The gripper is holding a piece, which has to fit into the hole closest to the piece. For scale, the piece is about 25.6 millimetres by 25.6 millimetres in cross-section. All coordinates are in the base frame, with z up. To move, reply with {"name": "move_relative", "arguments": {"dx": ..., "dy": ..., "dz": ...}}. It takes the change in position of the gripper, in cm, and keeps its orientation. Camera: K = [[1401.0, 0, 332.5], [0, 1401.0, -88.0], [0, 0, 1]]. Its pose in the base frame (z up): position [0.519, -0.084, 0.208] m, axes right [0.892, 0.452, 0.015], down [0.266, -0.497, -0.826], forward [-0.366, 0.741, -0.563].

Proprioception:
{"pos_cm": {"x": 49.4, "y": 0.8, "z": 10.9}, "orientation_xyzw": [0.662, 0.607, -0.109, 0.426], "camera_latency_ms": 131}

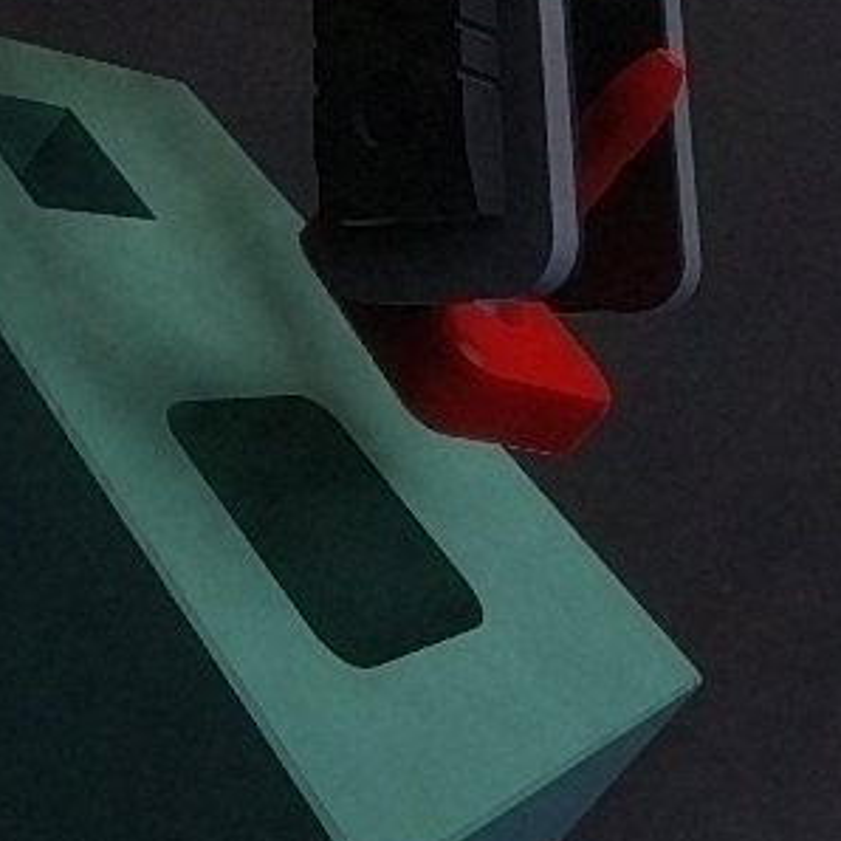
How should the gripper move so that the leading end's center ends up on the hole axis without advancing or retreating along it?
{"name": "move_relative", "arguments": {"dx": 0.3, "dy": -0.2, "dz": 0.0}}

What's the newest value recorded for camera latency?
131 ms
